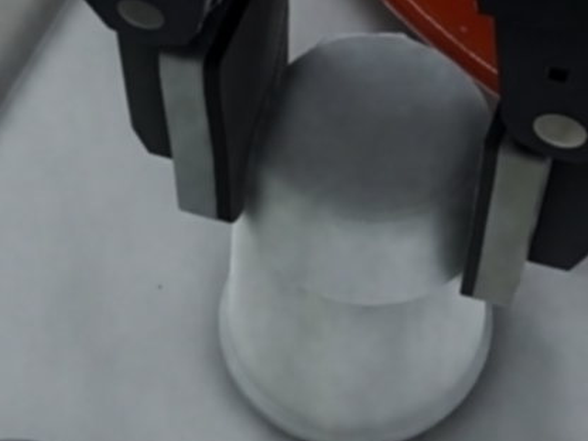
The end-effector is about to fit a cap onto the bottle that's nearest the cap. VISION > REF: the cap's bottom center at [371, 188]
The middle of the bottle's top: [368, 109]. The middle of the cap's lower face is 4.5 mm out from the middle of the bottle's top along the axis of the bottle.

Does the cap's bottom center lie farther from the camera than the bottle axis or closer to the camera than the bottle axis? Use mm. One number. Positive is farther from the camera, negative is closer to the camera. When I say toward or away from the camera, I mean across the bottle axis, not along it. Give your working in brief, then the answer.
Bottom at [371, 188], bottle at [368, 109]
Gap along the axis ≈ 4.5 mm
Pushed straight on, it lands at [370, 205]
Its miss has a component of 95.9 px closer to the camera
Scale that way ≈ 6.63 px/mm
Offset = 95.9 / 6.63 = 14.5 mm
So: -14.5
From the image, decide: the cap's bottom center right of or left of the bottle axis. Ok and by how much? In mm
Right, 1.0 mm
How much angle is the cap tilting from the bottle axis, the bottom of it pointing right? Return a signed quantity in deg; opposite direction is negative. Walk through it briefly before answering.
Bottom at [371, 188]
10 mm back along its center line: [374, 147]
If it were straight, that would be at [374, 148]
The difference has a component of 0.0 px right
At about 8.31 px/mm, that's 0.0 / 8.31 = 0.0 mm
Its back end leans asin(0.0 / 10) = 0° that way
So: 0
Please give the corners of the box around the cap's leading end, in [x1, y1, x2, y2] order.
[241, 81, 497, 304]
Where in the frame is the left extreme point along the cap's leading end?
[242, 181]
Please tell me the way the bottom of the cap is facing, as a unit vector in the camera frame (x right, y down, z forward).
[-0.12, 0.56, 0.82]
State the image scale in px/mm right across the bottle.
7.6
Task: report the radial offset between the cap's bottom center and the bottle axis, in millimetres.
14.5 mm
